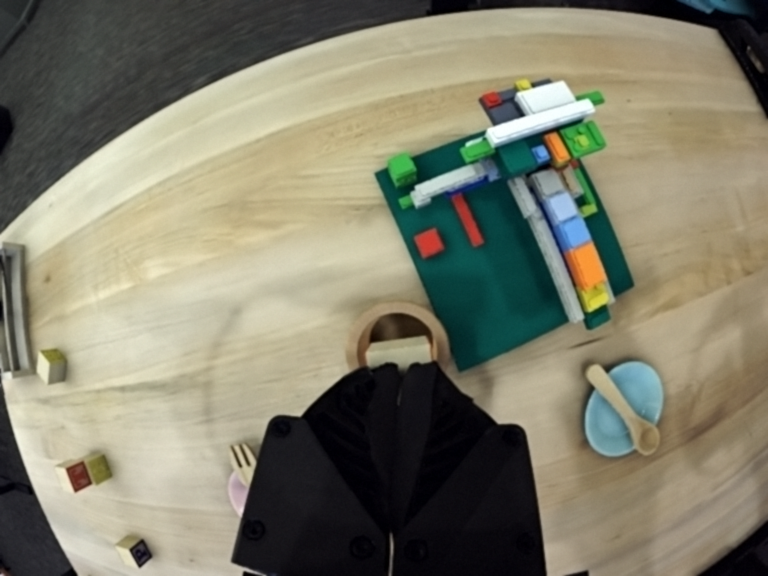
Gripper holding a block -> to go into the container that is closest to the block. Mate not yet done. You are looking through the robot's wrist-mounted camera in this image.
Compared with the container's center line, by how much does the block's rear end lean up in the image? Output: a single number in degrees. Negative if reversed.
-1.6

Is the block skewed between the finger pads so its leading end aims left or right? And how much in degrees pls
Left, 0.3°

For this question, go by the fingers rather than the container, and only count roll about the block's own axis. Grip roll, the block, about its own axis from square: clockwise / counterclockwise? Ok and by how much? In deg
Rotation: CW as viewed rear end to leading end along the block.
Counterclockwise, 9.7°

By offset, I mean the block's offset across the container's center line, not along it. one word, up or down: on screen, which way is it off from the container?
down

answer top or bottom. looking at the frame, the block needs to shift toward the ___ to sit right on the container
top

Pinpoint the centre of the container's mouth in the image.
(397, 352)

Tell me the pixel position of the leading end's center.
(402, 366)

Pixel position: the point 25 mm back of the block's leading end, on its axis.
(401, 377)

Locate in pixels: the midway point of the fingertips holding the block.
(400, 360)

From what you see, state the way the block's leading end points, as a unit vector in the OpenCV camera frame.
[0.06, 0.01, 1.00]

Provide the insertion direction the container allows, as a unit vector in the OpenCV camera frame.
[0.09, 0.03, 1.00]

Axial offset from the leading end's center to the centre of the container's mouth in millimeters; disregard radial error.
Hard to tell from nearly end-on: about 4 to 24 mm. A side view would settle it.

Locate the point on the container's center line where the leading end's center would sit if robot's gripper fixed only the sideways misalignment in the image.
(396, 355)

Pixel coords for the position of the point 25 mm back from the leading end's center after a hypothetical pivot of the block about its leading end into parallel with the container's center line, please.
(399, 376)

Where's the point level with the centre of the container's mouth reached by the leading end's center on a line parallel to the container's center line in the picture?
(402, 363)

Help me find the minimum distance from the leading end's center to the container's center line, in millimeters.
7 mm
